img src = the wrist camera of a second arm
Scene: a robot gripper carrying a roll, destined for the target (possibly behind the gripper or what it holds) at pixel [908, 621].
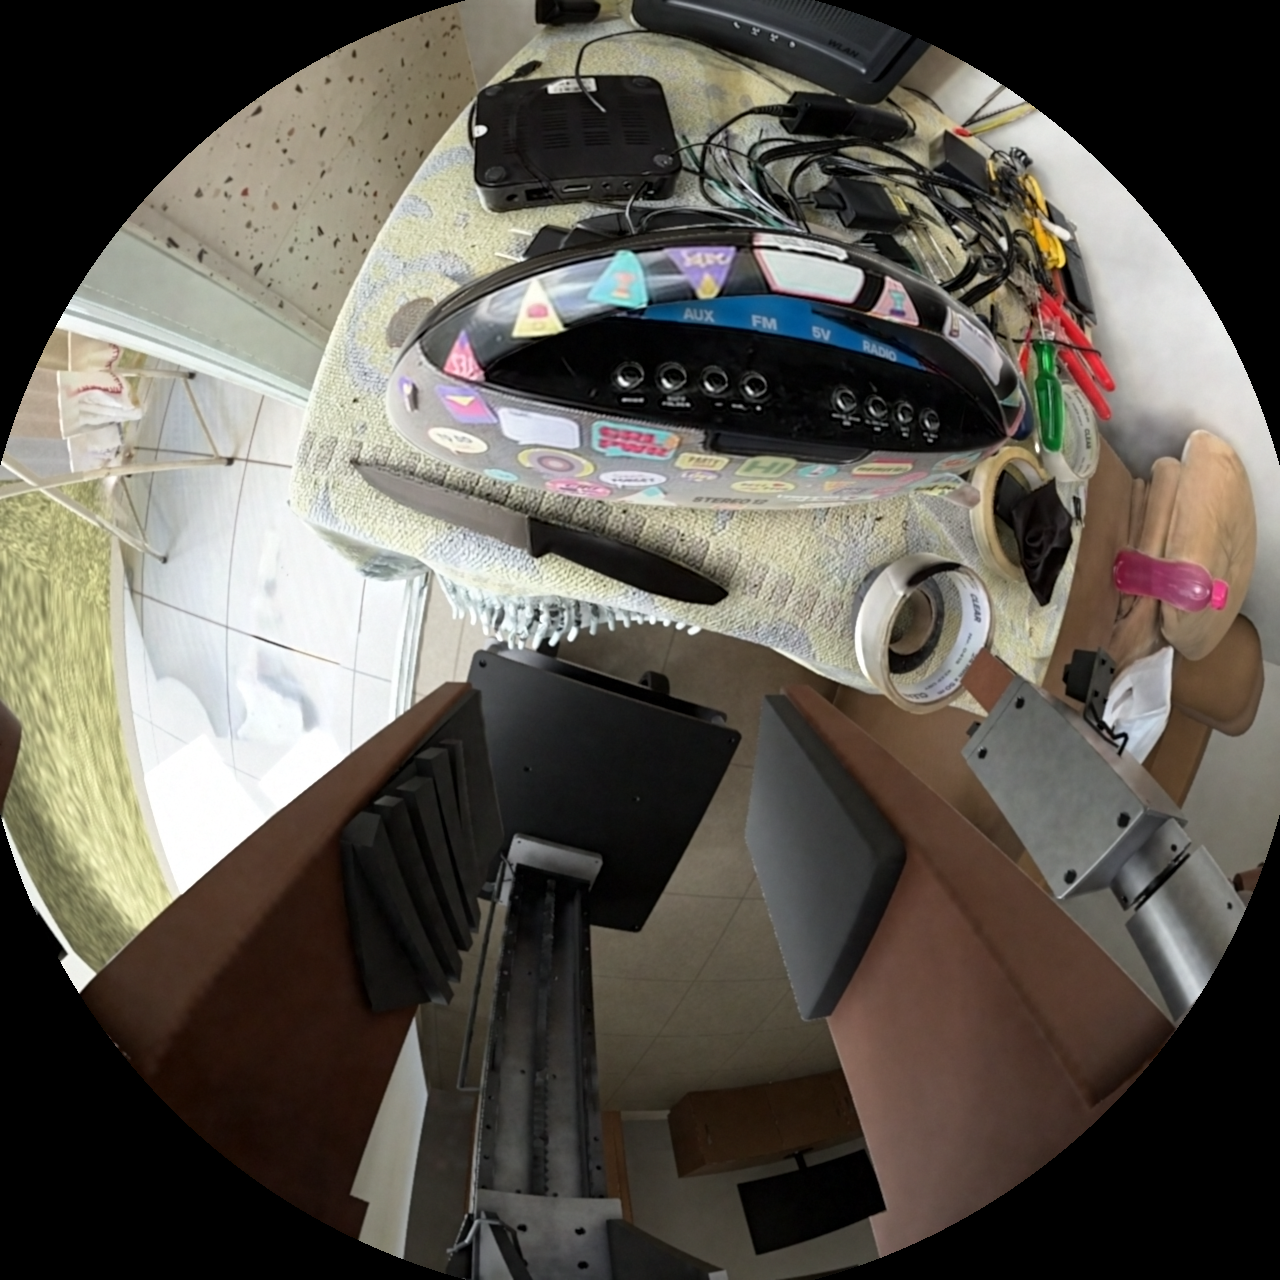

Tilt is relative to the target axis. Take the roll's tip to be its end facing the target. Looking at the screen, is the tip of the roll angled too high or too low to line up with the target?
Too high
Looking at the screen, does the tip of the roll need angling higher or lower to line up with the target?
Lower
